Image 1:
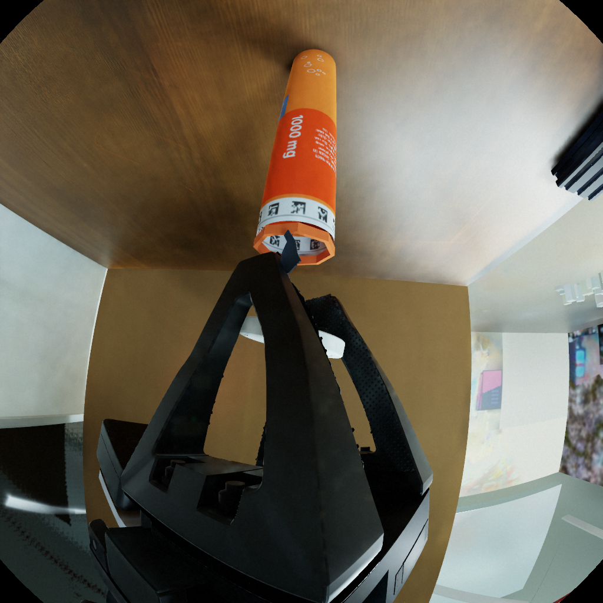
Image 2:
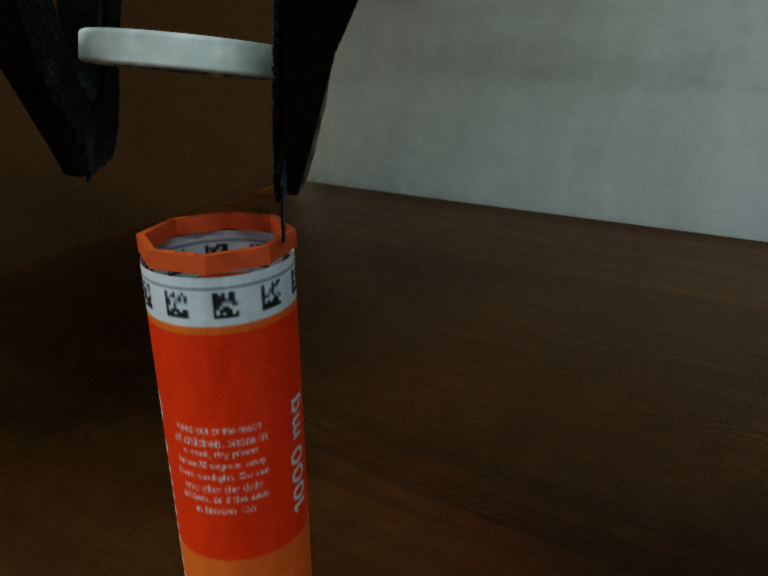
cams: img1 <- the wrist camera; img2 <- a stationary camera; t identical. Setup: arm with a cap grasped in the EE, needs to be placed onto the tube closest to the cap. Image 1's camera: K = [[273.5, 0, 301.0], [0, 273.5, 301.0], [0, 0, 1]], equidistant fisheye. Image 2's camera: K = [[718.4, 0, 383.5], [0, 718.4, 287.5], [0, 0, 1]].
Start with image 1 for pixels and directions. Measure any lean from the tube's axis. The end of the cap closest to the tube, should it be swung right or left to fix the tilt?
It should be swung left.
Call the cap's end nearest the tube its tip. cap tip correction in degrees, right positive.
-9
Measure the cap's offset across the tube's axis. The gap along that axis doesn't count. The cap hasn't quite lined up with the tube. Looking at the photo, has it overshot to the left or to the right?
It has overshot to the right.
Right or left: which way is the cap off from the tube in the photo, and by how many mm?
Right, 2.2 mm
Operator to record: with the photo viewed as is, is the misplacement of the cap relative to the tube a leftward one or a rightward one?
Rightward
